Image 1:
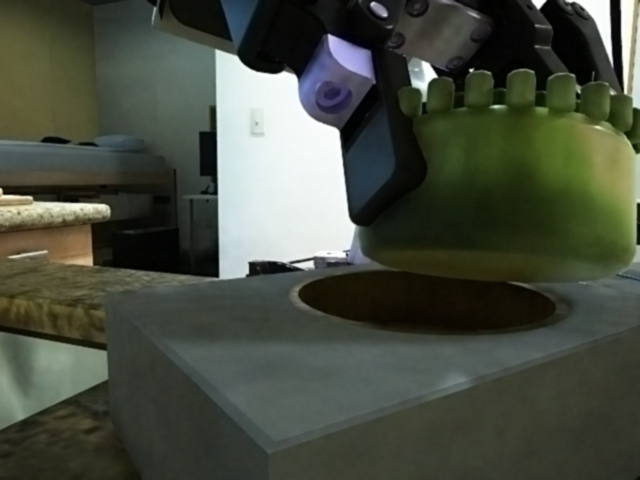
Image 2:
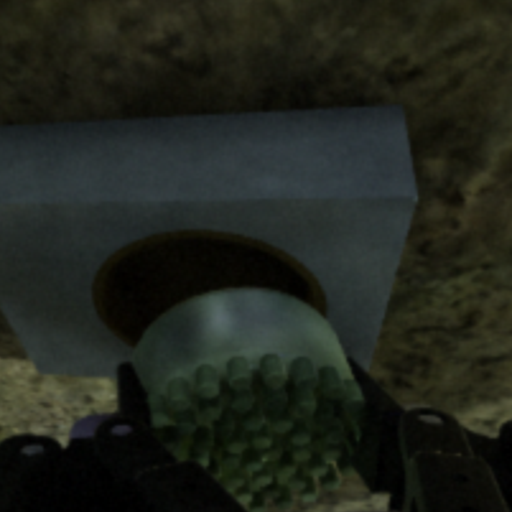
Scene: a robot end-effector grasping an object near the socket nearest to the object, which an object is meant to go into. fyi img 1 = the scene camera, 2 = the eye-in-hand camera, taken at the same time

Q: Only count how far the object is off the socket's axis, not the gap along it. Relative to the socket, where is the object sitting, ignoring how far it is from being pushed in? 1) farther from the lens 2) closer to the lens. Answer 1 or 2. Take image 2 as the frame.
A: 1
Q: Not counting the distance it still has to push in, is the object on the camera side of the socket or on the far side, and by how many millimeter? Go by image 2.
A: On the far side, 12.5 mm.
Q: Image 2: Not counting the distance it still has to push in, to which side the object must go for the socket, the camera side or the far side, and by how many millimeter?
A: To the camera side, 12.5 mm.
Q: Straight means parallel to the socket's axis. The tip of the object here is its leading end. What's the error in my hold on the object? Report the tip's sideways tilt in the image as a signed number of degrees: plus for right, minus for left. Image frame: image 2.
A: -12°
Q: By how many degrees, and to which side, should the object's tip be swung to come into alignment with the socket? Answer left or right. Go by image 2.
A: 12 degrees, right
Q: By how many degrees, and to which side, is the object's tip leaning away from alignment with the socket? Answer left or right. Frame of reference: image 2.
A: 12 degrees, left
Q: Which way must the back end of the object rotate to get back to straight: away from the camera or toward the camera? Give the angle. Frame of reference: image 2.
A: Away from the camera, 12°
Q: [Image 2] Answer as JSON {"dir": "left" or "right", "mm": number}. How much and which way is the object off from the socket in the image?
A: {"dir": "right", "mm": 8.5}
